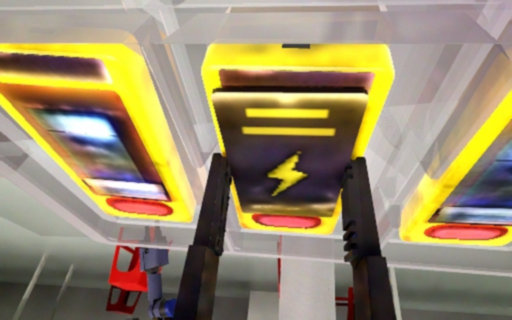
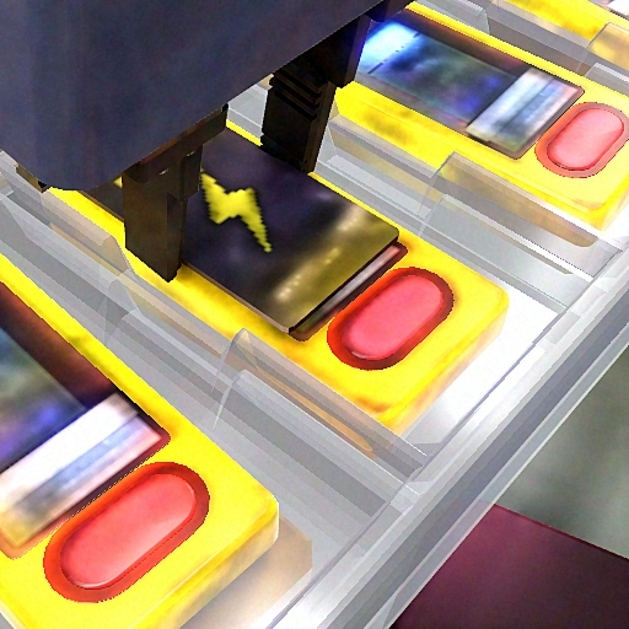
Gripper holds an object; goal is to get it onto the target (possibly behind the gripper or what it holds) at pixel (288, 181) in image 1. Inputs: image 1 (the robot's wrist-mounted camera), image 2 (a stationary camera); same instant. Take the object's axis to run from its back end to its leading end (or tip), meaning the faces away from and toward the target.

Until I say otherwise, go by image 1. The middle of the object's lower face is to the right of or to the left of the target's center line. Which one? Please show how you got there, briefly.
Leading end at [287, 167], target at [288, 181]
Gap along the axis ≈ 1.5 mm
Pushed straight on, it lands at [287, 164]
Its miss has a component of 2.2 px to the left
Scale that way ≈ 2.28 px/mm
Offset = 2.2 / 2.28 = 1.0 mm
=> left
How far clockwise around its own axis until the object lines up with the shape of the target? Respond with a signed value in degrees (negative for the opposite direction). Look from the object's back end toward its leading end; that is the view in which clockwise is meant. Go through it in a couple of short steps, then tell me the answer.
Across its leading end, its midline runs from [230, 165] to [345, 169]
Matched to the target, that would run from [230, 164] to [345, 169]
So it's rolled about 1° anticlockwise
=> 1
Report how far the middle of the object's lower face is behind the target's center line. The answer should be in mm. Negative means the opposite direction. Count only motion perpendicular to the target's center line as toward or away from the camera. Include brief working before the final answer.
Image 1: leading end at [287, 167], target at [288, 181]
Image 2: leading end at [225, 205], target at [264, 232]
Let g be the gap along the axis, d the offset away from image 1's camera, and s the offset to the right in image 1
s ≈ -1.0 mm
In image 1 it looks -5.9 mm out along the axis: 0.86 g + 0.51 d = -5.9
In image 2 it looks 7.3 mm out along the axis: 0.71 g - 0.48 d + 0.52 s = 7.3
Solving: g = 1.5 mm, d = -14.1 mm
=> -14.1
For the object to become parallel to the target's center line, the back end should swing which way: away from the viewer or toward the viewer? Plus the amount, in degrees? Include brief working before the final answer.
If it were straight, the object would be seen about 57° from end-on
It's seen about 57° from end-on
Its back end leans 57 - 57 = 0°
=> 0 degrees
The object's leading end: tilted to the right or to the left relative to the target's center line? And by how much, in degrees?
left, 1 degree
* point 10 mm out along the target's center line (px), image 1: [287, 201]
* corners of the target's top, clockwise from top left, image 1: [196, 65], [400, 69], [332, 236], [240, 230]
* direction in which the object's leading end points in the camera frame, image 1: [0.09, -0.83, 0.56]
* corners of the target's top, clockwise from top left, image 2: [29, 175], [176, 84], [518, 293], [382, 427]
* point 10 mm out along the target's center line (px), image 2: [264, 205]
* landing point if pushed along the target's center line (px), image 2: [225, 209]
